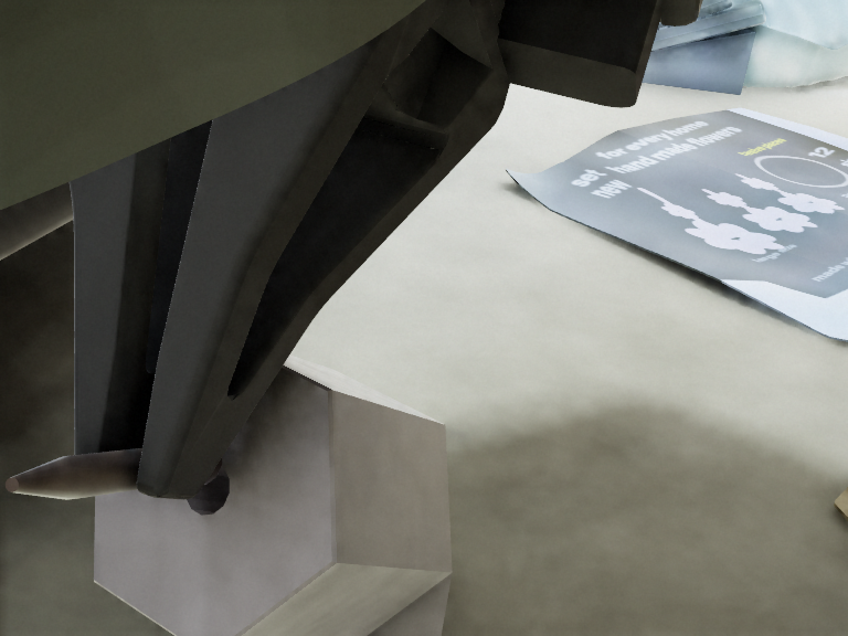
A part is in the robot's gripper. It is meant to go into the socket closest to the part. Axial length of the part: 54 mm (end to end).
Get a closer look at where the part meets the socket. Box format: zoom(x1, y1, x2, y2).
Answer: zoom(0, 330, 270, 600)
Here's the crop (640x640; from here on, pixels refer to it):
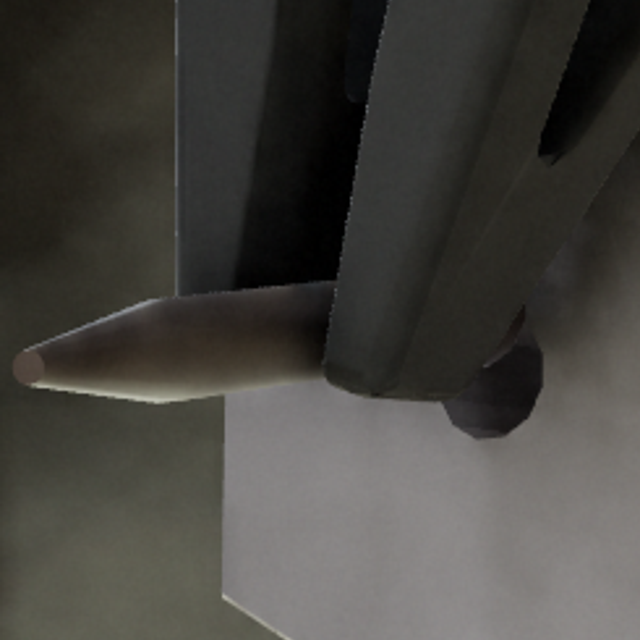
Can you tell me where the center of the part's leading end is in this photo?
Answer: (481, 309)
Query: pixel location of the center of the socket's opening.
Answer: (490, 375)
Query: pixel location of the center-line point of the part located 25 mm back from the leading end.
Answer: (306, 331)
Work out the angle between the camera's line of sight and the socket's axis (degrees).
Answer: 35.6
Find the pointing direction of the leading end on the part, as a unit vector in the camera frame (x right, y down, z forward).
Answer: [0.22, 0.06, 0.97]
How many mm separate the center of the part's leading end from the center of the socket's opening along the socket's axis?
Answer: 3.3 mm
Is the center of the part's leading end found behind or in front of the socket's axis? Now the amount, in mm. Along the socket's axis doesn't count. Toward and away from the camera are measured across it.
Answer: 0.7 mm in front
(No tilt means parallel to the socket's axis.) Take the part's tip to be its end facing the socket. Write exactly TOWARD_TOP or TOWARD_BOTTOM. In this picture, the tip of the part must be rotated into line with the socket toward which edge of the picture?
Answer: TOWARD_BOTTOM
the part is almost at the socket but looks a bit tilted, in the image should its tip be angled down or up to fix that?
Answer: its tip should be angled down.
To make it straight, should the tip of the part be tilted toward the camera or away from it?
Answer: The tip should be tilted 14.8° toward the camera.
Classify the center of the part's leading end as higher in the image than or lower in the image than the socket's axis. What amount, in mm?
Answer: 3.9 mm higher
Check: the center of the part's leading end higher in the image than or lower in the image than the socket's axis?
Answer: higher
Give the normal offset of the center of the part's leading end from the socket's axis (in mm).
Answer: 3.9
